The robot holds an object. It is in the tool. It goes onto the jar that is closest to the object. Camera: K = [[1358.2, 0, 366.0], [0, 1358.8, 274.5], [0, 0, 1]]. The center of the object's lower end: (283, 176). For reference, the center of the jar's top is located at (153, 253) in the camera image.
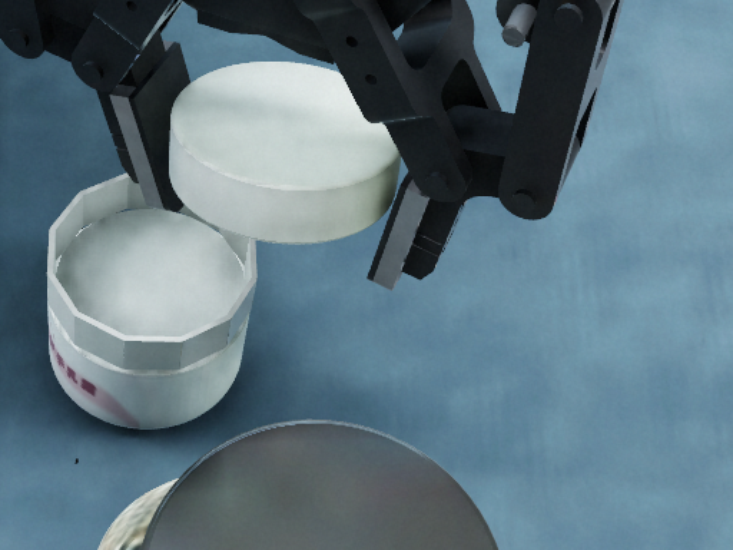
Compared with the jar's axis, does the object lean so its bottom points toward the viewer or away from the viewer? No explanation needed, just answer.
toward
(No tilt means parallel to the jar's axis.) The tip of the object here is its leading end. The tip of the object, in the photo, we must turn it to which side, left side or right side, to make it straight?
left
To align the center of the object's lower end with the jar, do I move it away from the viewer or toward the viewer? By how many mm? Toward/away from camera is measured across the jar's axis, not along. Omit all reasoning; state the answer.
8.7 mm toward
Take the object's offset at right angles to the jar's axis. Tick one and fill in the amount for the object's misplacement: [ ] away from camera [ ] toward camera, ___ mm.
Away from camera, 8.7 mm
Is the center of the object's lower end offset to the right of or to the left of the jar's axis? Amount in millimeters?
28.4 mm right
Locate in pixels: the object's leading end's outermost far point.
(289, 116)
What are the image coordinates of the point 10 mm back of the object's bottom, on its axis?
(286, 141)
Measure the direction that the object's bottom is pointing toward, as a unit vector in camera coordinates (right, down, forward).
[-0.12, 0.78, 0.62]
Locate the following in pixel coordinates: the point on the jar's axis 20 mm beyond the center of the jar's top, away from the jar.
(157, 204)
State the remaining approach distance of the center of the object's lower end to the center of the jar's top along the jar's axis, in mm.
25.9 mm
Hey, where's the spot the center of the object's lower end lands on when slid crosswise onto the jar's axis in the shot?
(158, 188)
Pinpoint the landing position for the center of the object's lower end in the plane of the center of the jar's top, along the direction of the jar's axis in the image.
(271, 241)
